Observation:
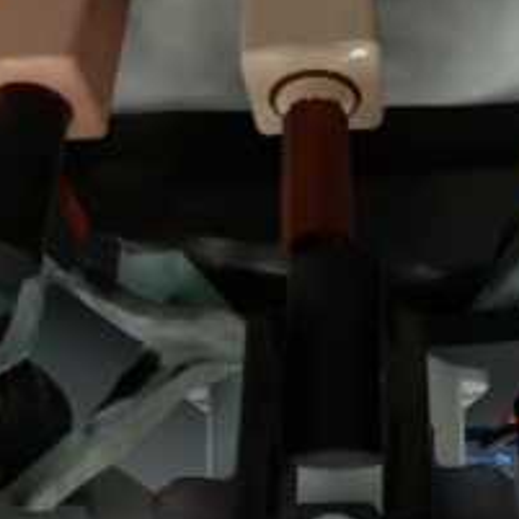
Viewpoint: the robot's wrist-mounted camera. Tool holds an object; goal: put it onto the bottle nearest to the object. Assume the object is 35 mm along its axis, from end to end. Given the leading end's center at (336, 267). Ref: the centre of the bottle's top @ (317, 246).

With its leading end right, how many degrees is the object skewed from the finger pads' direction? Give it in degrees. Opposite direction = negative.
0

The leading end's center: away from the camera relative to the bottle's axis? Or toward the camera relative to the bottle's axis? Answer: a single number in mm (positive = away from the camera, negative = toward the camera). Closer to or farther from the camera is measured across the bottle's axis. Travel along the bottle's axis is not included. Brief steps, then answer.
Leading end at (336, 267), bottle at (317, 246)
Gap along the axis ≈ 2.5 mm
Pushed straight on, it lands at (335, 254)
Its miss has a component of 8.0 px away from the camera
Scale that way ≈ 2.54 px/mm
Offset = 8.0 / 2.54 = 3.1 mm
Answer: 3.1

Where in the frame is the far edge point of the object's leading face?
(336, 286)

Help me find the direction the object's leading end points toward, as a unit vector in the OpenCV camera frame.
[0.01, -0.79, 0.61]

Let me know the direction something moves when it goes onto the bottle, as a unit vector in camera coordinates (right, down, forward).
[-0.01, -0.79, 0.62]

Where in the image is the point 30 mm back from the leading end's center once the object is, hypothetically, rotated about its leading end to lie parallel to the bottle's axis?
(341, 433)

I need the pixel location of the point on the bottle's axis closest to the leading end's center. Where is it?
(318, 259)
